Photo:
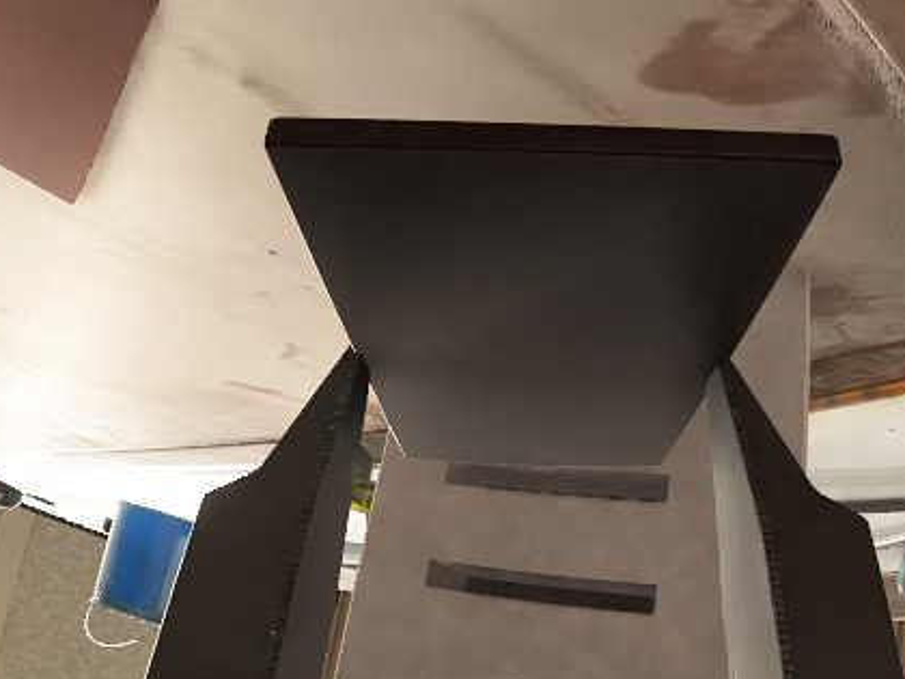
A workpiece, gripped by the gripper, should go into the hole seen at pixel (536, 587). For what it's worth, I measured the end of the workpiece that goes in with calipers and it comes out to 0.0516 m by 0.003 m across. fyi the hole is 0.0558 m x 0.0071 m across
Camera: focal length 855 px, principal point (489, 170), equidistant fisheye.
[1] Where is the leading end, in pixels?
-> (532, 457)
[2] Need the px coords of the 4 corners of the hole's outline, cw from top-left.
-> (429, 558), (657, 584), (653, 614), (424, 586)
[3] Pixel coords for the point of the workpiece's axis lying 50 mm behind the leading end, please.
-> (539, 375)
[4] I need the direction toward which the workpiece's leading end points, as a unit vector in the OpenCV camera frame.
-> [0.03, 0.55, 0.83]
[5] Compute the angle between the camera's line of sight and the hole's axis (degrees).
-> 16 degrees
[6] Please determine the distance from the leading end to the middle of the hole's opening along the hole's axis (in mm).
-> 36.8 mm
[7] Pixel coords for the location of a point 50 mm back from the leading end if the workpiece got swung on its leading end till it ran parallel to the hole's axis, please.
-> (451, 368)
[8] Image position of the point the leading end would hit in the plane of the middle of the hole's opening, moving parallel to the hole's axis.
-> (570, 498)
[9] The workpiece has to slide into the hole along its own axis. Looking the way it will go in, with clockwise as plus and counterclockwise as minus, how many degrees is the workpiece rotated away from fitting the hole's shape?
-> -7°
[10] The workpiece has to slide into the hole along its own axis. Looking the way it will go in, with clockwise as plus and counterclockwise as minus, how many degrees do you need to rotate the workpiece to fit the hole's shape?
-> +7°
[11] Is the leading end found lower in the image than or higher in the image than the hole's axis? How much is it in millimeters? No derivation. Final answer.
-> Higher, 21.6 mm
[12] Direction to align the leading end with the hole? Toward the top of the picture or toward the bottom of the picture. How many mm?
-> Down, 21.6 mm
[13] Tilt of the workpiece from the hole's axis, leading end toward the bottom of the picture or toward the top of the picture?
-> Up
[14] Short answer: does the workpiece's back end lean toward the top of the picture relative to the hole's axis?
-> No
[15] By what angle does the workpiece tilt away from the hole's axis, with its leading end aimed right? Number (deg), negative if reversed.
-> -15
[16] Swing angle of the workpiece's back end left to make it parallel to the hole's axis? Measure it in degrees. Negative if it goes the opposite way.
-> +15
